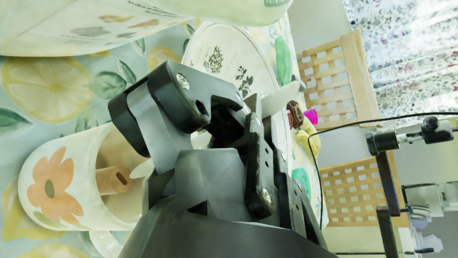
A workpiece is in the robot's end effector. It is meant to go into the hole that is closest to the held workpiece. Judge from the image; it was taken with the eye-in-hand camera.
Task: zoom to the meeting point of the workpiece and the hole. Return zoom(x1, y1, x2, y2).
zoom(70, 110, 170, 210)
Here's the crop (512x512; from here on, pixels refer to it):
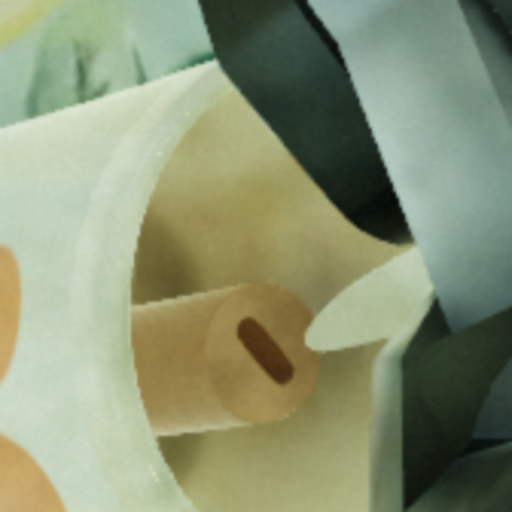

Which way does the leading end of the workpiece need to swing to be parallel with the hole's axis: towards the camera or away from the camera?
Away

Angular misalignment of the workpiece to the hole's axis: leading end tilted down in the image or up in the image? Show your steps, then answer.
Leading end at [308, 343]
20 mm back along its center line: [392, 299]
If it were straight, that would be at [392, 329]
The difference has a component of 29.6 px up in the image
At about 6.36 px/mm, that's 29.6 / 6.36 = 4.7 mm
Its back end leans asin(4.7 / 20) = 14° that way, so its leading end points down in the image
=> Down
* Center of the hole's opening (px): [265, 351]
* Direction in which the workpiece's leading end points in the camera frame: [-0.81, 0.42, 0.41]
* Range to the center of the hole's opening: 26.6 cm

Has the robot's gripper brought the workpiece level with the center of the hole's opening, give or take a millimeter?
No
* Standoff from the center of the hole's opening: 10.2 mm
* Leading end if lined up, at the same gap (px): [306, 344]
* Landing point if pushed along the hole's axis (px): [267, 350]
